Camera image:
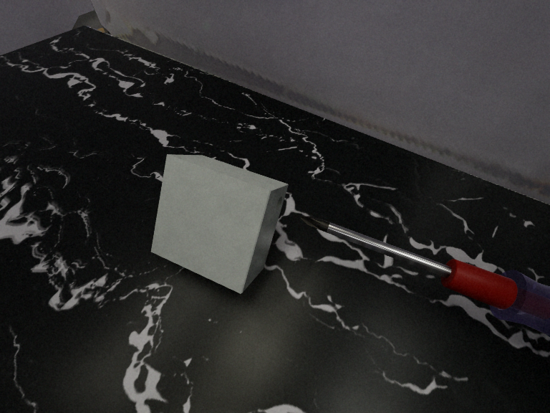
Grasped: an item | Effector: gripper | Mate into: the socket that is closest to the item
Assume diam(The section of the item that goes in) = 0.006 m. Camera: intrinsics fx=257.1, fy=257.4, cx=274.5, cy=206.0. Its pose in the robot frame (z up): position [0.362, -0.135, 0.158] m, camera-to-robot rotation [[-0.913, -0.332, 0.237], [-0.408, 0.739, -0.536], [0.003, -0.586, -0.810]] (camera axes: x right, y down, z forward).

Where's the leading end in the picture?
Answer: [301, 217]

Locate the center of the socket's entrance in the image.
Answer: [279, 203]

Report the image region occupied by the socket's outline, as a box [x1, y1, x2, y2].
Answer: [276, 196, 282, 210]

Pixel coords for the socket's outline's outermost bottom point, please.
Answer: [276, 210]

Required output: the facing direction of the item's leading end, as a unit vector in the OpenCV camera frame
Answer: [-0.91, -0.34, 0.25]

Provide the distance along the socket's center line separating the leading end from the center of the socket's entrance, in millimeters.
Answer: 14 mm

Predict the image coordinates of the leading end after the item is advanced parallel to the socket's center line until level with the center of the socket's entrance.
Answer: [278, 209]

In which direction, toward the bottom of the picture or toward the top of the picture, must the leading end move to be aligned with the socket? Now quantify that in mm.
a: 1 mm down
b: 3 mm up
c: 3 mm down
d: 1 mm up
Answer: b

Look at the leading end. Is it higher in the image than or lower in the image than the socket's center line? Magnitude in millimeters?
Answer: lower, 3 mm

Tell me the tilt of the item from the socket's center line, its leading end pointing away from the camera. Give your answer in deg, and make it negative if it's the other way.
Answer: 1

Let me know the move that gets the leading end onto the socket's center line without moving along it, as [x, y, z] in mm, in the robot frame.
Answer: [0.0, -0.3, 5.3]

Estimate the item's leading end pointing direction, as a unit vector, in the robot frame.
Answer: [1.00, -0.01, 0.00]

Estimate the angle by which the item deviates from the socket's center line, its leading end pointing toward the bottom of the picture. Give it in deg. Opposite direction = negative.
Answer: -1

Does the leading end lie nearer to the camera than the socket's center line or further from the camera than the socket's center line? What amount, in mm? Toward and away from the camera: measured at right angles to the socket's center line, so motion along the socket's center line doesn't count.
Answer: Hard to tell from this view: probably between 1 mm nearer and 10 mm further. A closer look or another angle would help.

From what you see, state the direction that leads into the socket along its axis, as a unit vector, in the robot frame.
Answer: [1.00, 0.00, 0.00]
